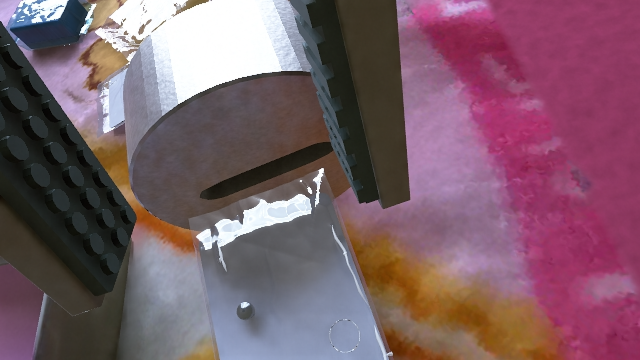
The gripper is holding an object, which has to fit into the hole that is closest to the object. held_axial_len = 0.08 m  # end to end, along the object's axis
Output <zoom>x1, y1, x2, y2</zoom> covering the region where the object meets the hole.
<zoom>70, 20, 410, 360</zoom>
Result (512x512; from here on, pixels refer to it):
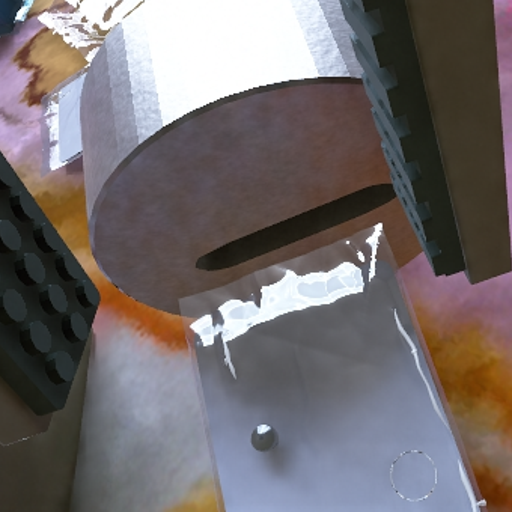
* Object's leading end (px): (279, 261)
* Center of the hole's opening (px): (297, 228)
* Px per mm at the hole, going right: 5.6
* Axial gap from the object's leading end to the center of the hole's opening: 5.4 mm
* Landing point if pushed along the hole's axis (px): (272, 236)

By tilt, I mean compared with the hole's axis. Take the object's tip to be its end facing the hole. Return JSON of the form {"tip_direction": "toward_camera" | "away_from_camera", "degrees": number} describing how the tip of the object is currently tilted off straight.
{"tip_direction": "toward_camera", "degrees": 6}

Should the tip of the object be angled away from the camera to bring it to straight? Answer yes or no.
yes

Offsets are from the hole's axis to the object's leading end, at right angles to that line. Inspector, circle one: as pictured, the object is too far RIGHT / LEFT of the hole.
Left

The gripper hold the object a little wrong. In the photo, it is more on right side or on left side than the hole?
Left side
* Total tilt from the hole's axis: 6°
